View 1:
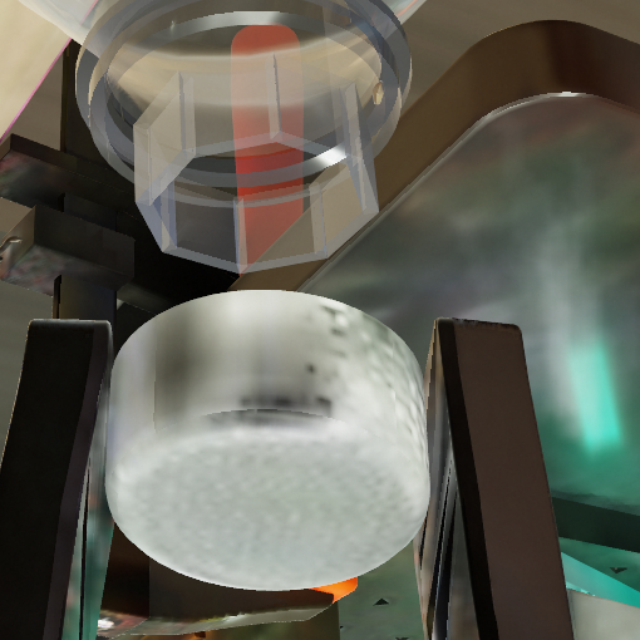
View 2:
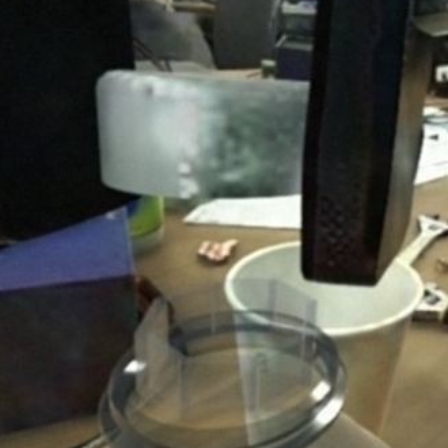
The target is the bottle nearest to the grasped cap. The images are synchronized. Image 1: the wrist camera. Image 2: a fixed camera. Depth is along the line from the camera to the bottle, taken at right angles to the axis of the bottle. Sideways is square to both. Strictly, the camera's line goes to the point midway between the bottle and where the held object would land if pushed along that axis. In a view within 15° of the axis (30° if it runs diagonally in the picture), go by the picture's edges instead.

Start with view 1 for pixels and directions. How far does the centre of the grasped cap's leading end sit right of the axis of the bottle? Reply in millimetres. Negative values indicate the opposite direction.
0
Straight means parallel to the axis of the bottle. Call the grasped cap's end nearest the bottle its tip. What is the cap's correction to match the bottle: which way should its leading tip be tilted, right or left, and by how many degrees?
Left, 4 degrees
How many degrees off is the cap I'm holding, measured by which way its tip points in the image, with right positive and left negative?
4°
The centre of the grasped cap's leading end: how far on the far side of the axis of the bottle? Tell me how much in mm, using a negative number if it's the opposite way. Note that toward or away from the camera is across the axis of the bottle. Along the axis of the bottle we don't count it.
0
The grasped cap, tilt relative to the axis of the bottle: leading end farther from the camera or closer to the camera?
farther
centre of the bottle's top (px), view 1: (258,206)
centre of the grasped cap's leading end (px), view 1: (267,393)
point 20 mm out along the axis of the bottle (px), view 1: (271,410)
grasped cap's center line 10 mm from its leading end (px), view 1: (265,496)
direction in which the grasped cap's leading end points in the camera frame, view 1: [0.03, -0.82, 0.58]
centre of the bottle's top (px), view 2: (233,315)
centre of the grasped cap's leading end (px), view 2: (233,176)
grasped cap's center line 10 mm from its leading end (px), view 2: (233,90)
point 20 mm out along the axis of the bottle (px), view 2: (236,163)
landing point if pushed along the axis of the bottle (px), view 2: (231,315)
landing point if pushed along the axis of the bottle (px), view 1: (254,207)
